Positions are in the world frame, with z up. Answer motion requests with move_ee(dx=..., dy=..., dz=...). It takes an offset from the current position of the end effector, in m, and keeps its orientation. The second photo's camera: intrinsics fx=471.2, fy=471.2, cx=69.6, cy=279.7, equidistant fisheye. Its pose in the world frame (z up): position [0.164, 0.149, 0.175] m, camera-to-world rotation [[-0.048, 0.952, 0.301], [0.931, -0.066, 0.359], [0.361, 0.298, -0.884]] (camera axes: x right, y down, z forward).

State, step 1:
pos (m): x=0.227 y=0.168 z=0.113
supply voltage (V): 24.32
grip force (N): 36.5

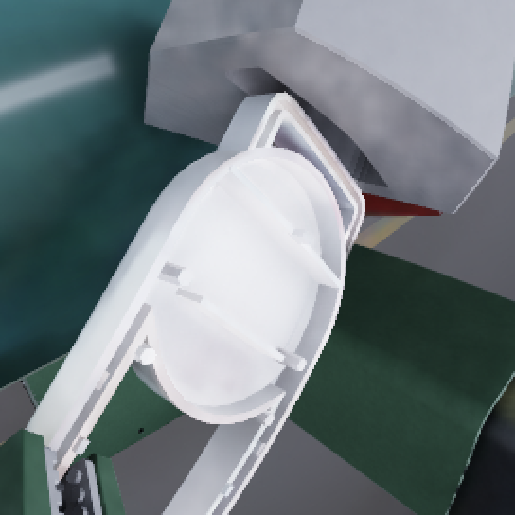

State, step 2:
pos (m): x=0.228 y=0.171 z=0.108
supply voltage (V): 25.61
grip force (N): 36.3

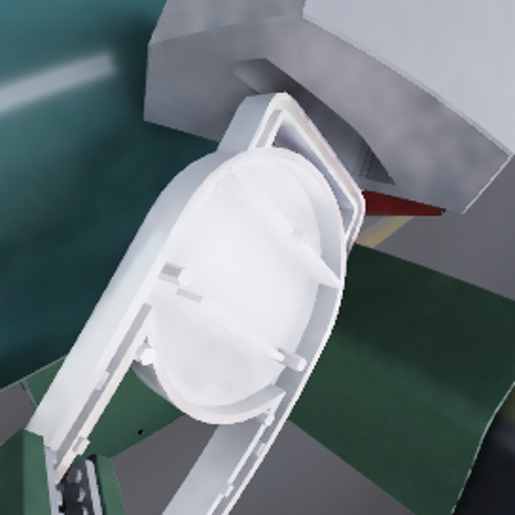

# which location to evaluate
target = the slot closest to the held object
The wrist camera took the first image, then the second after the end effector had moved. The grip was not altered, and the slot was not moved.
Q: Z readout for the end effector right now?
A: 0.108

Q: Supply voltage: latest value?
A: 25.61 V

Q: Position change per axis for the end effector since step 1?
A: x=0.001 y=0.003 z=-0.005
